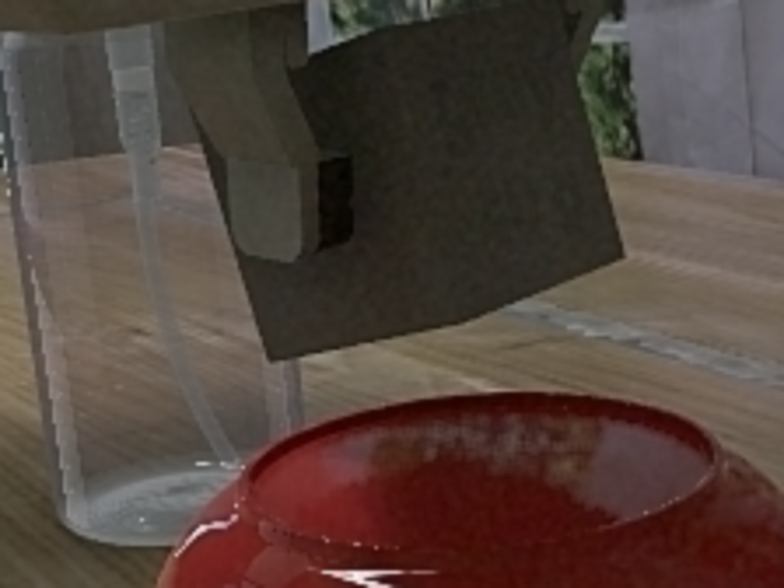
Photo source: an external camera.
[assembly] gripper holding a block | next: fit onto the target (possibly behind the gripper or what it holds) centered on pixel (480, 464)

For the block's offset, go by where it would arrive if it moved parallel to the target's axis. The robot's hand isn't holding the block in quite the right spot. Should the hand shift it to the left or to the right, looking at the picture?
It should shift it to the right.
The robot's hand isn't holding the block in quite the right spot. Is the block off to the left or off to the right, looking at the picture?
It's off to the left.
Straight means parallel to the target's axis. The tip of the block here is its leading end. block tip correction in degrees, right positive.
-12
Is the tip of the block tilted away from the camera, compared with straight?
No
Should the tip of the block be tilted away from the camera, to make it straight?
Yes
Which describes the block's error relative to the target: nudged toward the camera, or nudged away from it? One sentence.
It's nudged away from the camera.
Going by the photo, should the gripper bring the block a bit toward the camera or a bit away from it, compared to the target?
A bit toward the camera, 28.9 mm.
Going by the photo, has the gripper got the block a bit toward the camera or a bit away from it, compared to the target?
A bit away from the camera, 28.9 mm.
